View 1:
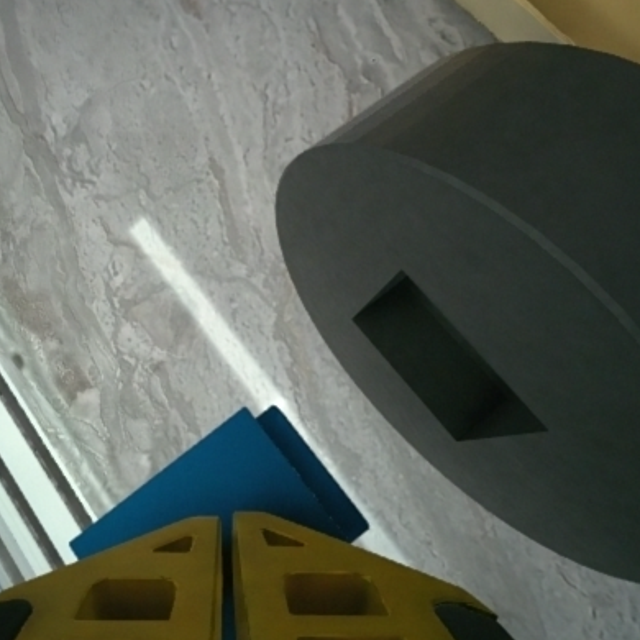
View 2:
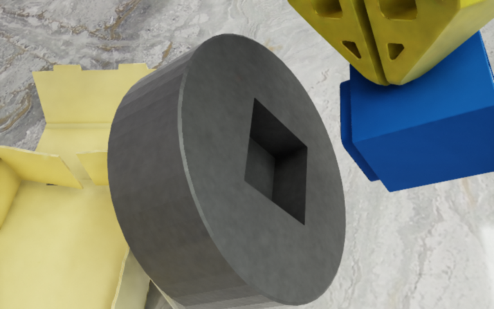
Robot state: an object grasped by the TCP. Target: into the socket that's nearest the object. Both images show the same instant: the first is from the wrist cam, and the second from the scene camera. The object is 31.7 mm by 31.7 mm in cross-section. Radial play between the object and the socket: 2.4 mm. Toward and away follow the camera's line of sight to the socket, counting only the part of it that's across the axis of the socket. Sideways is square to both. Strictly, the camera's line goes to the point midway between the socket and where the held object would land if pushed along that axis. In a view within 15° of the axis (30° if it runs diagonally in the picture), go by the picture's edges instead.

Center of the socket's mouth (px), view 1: (432, 364)
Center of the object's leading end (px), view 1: (314, 461)
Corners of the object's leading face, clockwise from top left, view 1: (274, 401), (375, 530), (348, 511), (269, 410)
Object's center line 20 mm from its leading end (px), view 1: (233, 526)
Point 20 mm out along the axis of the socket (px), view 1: (360, 424)
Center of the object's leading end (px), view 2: (355, 132)
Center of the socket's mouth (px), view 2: (279, 161)
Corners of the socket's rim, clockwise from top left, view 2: (254, 97), (307, 147), (304, 225), (244, 180)
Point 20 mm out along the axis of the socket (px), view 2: (326, 145)
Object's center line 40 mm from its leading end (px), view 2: (486, 96)
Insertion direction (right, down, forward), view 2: [-0.78, 0.29, 0.56]
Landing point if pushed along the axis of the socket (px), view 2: (277, 159)
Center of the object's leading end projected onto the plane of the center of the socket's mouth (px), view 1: (434, 363)
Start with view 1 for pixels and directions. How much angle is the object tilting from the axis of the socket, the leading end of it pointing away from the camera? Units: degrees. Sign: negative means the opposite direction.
-6
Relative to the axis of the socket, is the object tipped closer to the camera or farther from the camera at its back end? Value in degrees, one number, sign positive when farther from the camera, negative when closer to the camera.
+6
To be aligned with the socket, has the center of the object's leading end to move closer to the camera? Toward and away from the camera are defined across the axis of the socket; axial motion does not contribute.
No
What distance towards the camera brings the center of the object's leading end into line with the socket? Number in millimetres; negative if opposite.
-1.5
